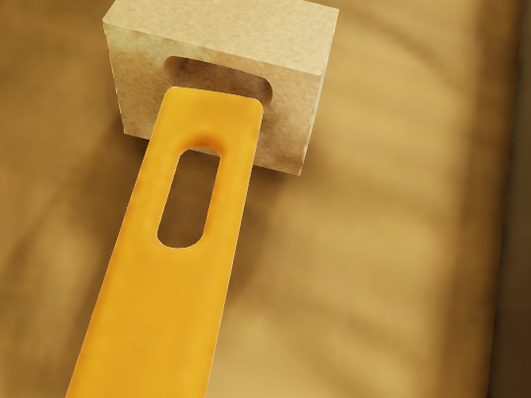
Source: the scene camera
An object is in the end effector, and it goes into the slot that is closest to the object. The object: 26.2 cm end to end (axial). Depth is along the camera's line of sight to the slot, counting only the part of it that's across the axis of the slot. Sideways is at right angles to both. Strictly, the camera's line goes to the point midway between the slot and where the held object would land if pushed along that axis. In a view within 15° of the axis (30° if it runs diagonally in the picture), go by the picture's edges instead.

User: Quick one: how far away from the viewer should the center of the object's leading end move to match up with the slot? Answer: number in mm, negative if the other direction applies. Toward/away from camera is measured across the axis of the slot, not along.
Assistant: 7
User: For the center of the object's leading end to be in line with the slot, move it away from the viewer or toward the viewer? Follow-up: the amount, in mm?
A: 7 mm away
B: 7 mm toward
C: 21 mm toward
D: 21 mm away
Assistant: A
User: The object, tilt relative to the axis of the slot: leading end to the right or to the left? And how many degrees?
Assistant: Left, 6°
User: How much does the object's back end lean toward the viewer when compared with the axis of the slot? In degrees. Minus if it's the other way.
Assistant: 6
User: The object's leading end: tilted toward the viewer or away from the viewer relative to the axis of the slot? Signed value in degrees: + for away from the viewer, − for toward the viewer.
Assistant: 6
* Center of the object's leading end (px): [216, 96]
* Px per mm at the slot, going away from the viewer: 2.5
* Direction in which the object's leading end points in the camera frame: [0.03, -0.71, 0.70]
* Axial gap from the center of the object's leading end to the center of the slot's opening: 10 mm
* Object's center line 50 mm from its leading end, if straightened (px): [128, 301]
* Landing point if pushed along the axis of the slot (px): [229, 66]
